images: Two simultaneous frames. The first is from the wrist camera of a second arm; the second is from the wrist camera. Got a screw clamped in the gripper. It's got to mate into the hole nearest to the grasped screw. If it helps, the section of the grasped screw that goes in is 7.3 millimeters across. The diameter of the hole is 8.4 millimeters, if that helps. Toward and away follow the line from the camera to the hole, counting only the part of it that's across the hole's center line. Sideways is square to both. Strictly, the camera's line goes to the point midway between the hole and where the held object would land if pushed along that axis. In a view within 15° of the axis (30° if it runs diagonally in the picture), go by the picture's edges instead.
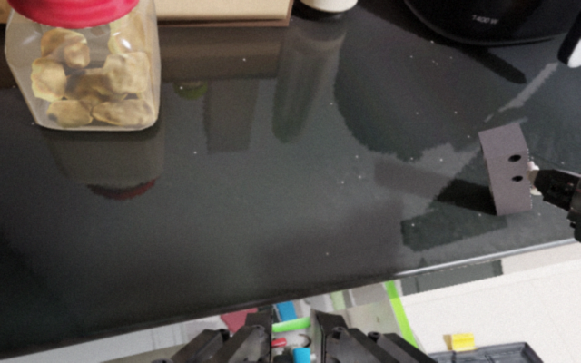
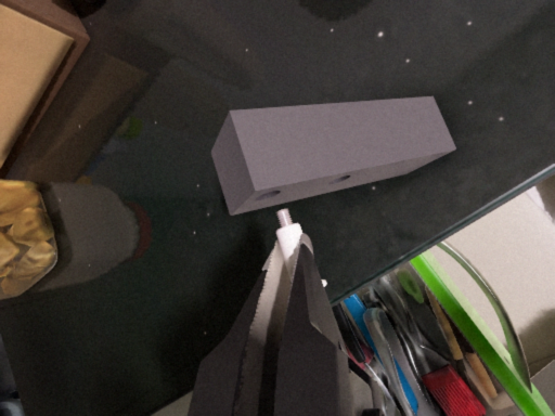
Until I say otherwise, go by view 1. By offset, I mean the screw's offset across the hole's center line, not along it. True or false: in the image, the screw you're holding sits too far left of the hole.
False
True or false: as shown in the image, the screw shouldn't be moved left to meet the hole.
False
